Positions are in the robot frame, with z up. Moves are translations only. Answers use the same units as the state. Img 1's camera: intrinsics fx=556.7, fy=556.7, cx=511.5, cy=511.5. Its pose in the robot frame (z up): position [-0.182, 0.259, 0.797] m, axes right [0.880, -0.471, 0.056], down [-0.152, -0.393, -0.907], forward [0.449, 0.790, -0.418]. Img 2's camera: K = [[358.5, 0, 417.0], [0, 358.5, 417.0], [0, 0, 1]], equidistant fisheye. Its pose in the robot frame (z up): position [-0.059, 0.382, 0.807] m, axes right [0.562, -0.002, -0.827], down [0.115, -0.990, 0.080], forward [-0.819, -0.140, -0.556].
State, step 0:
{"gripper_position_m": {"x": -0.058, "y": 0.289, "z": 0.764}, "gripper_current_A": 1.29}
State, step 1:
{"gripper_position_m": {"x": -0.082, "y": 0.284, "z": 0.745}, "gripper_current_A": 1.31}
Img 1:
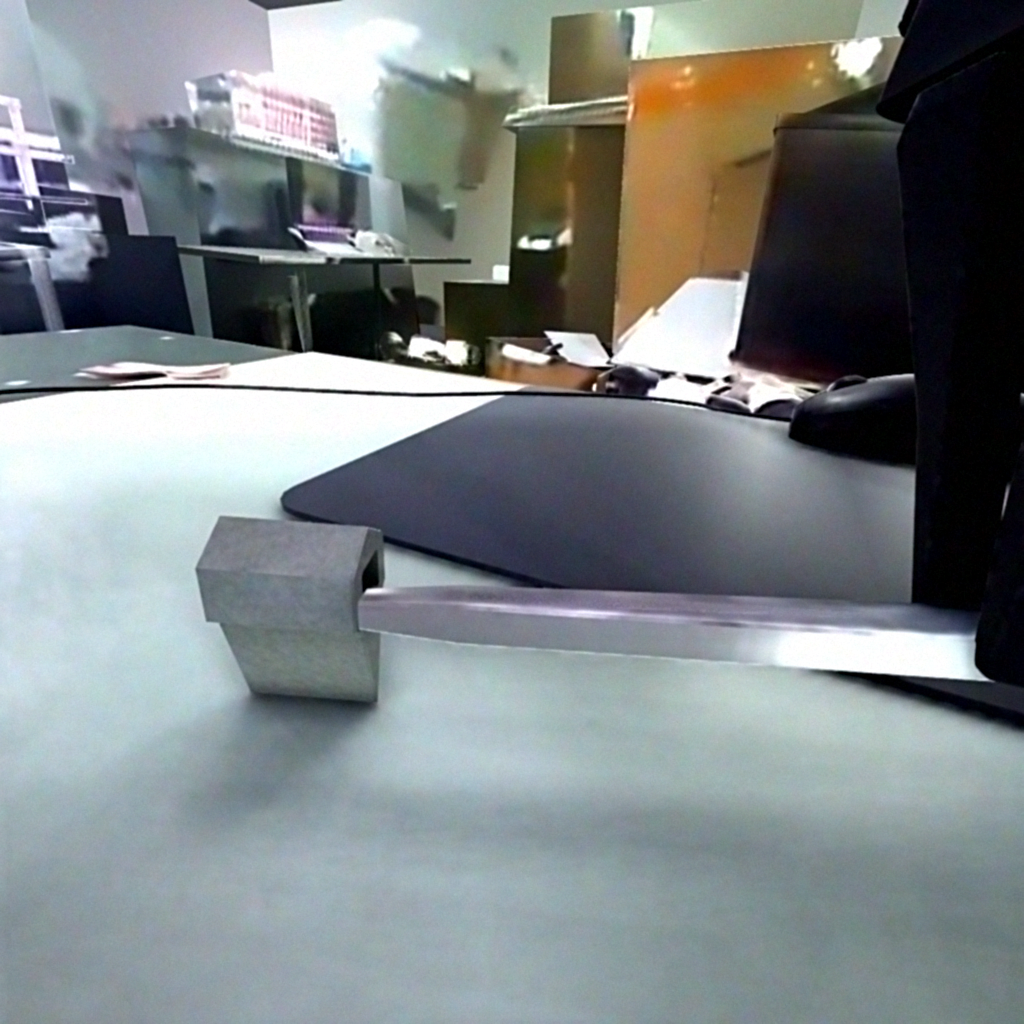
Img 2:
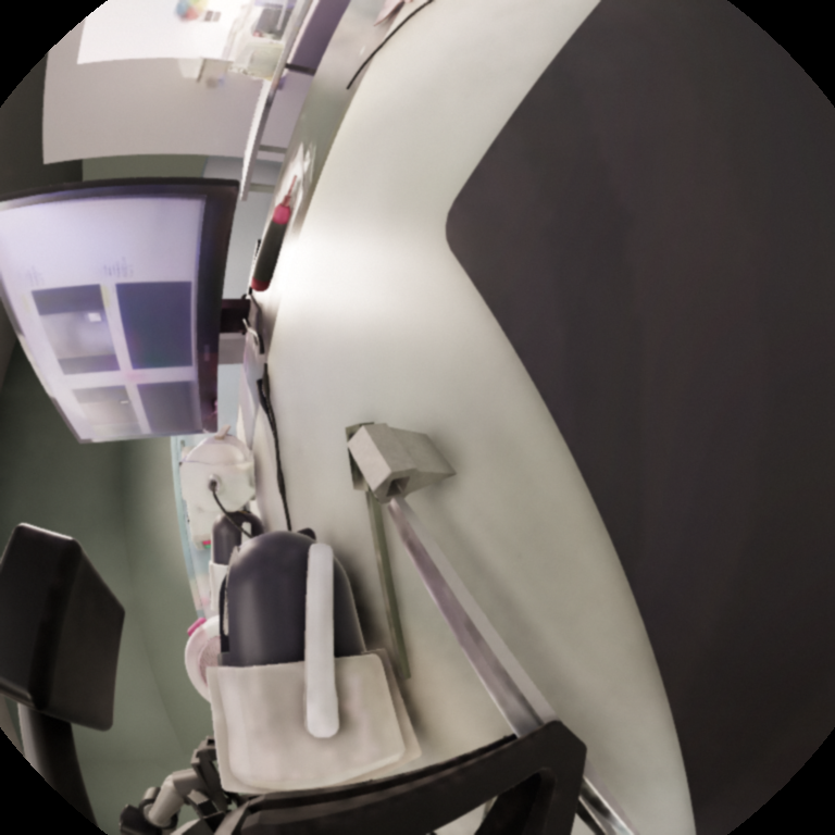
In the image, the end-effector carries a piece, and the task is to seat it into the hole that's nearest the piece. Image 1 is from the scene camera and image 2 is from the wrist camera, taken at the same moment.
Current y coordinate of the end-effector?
0.284
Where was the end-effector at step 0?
{"x": -0.058, "y": 0.289, "z": 0.764}
